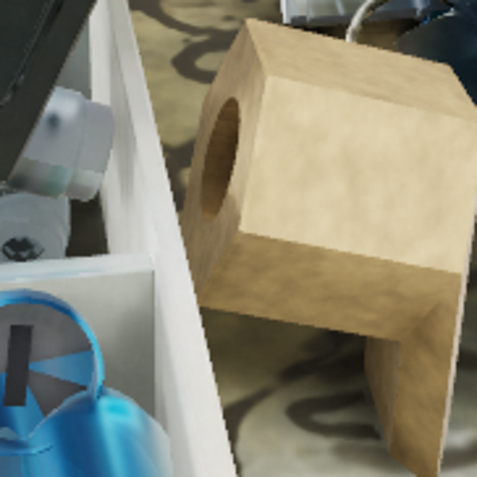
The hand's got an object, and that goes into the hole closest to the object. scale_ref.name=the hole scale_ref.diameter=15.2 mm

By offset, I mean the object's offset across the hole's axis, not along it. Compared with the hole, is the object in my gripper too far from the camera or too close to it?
It's too far from the camera.
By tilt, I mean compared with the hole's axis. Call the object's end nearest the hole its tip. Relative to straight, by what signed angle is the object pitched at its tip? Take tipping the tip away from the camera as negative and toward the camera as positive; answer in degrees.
-2.8°
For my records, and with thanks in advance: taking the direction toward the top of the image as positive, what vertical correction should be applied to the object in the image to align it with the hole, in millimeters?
+2 mm
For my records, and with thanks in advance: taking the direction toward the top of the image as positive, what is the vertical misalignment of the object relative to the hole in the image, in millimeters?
-2 mm
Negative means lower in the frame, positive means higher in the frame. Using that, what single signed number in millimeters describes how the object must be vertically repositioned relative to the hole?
+2 mm
